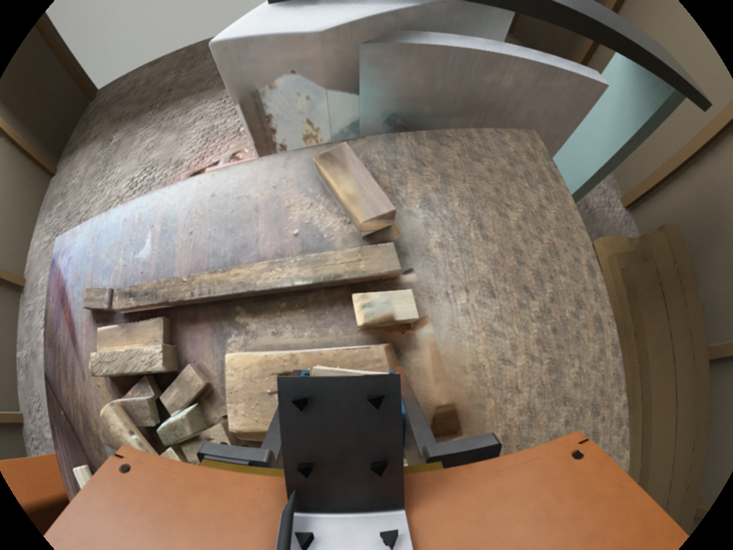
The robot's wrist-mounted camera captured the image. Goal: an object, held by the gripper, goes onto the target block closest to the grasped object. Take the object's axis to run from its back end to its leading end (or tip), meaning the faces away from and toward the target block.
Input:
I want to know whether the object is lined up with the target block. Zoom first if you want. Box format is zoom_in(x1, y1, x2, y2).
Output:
zoom_in(150, 110, 590, 550)
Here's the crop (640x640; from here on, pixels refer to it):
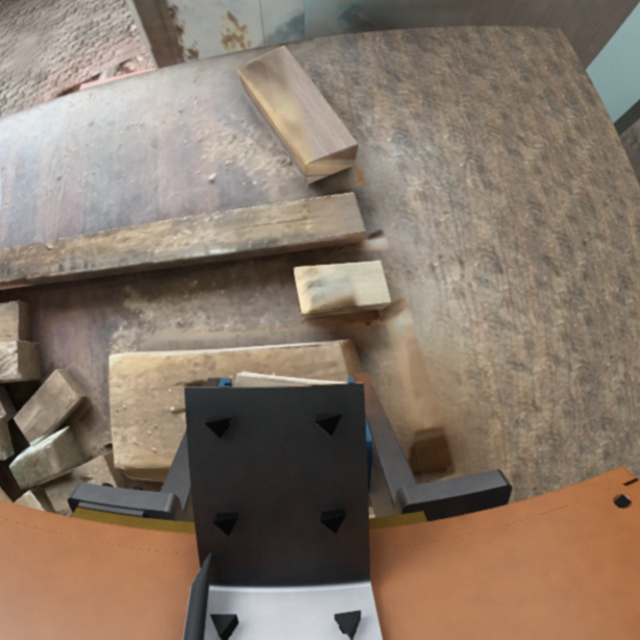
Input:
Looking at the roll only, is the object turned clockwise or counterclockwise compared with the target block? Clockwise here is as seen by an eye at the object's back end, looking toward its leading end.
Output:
Clockwise
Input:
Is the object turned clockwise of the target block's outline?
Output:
Yes.
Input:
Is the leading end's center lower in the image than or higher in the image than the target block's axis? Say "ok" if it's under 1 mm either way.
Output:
Higher
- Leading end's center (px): (291, 406)
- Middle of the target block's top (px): (230, 412)
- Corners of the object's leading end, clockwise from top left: (241, 371), (347, 382), (342, 439), (236, 428)
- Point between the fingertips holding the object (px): (289, 404)
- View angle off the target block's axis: 13°
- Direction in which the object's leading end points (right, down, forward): [-0.03, 0.28, 0.96]
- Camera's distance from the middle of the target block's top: 19.5 cm
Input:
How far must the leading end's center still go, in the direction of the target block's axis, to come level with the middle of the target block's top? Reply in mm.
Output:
Can't tell exactly when looking along the axis: roughly 9 to 30 mm. A side view would settle it.
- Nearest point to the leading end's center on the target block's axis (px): (222, 417)
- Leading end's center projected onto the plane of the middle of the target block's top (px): (293, 402)
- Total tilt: 1°
